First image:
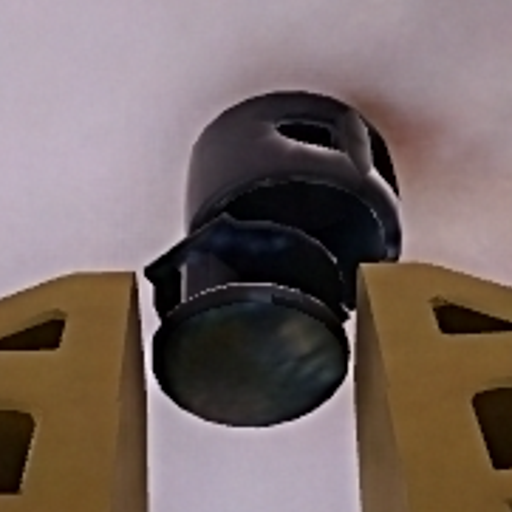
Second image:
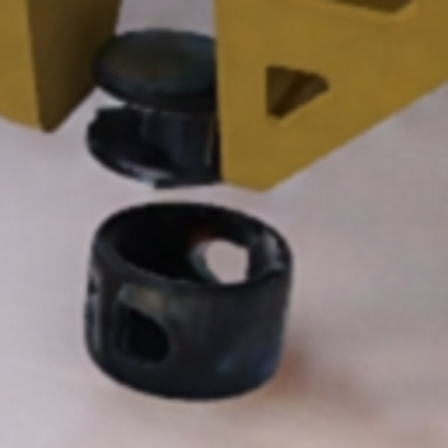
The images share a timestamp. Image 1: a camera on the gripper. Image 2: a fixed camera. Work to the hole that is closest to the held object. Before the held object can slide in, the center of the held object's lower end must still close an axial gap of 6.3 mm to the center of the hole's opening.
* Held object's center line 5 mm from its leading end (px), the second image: [173, 92]
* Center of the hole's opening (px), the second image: [193, 243]

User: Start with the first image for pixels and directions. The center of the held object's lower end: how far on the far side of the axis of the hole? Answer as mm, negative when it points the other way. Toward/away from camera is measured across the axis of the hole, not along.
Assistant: -2

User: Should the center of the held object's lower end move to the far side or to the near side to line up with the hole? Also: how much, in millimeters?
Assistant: 2 mm to the far side
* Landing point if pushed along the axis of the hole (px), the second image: [161, 222]
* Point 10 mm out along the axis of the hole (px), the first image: [301, 347]

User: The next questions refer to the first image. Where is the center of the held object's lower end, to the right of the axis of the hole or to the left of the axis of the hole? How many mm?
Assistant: 3 mm left

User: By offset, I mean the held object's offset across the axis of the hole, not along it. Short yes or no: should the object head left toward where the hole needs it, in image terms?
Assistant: No

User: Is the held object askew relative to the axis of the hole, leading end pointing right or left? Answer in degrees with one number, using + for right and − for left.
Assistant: 0
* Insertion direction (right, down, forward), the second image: [-0.13, 0.83, 0.55]
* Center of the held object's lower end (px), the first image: [248, 288]
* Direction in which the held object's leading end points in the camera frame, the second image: [-0.13, 0.81, 0.57]
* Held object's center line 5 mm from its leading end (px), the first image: [249, 339]
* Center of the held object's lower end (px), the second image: [168, 150]
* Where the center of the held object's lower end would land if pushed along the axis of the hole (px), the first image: [246, 230]

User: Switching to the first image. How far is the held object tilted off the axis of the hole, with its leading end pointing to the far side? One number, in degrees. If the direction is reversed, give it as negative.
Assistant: -1

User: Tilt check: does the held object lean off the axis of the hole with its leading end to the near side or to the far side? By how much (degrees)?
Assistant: 1° to the near side
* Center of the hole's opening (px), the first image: [294, 253]
